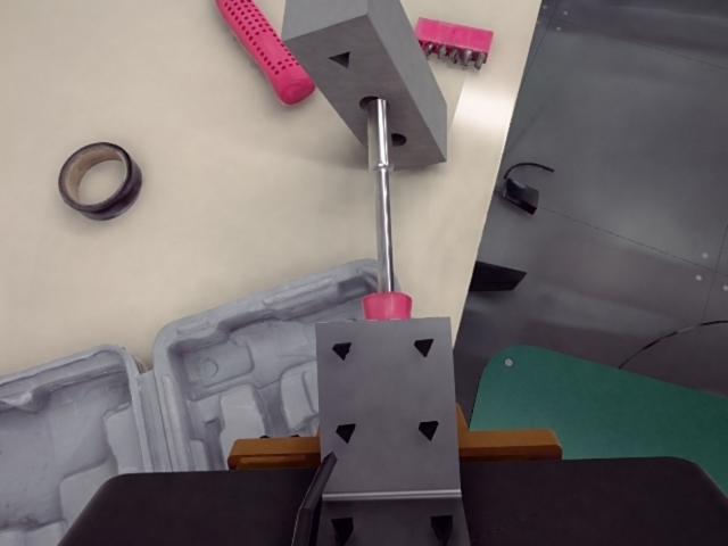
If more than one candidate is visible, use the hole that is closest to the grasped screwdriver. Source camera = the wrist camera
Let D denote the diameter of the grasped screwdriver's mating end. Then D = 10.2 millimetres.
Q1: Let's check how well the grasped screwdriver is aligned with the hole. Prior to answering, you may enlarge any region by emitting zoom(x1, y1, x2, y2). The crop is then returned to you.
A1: zoom(310, 40, 440, 170)
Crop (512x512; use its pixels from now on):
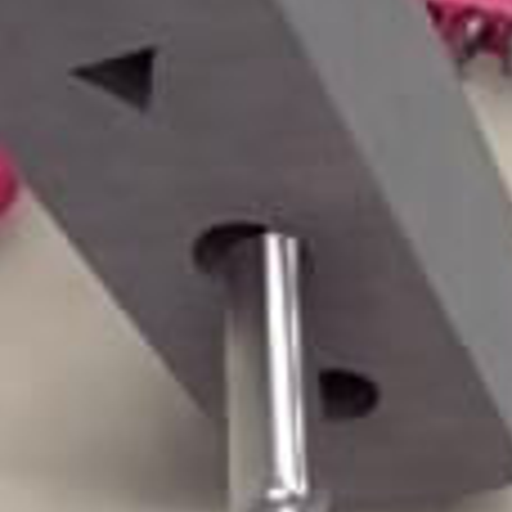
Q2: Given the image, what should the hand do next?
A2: Swing the grasped screwdriver's tail end 5 degrees left, pivoting on its leading end. Move the grasped screwdriver 3.0 mm left and 2.0 mm to the far side. Then guide it straight in.
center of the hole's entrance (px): [241, 254]
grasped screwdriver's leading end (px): [268, 261]
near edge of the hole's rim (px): [243, 222]
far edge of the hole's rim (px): [240, 286]
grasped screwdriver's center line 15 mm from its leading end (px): [273, 375]
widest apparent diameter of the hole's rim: 100 px
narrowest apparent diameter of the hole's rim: 64 px
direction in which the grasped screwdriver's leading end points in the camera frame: [-0.03, -0.94, 0.33]
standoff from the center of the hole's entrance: 2.2 mm
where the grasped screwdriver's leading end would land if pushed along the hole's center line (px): [269, 245]
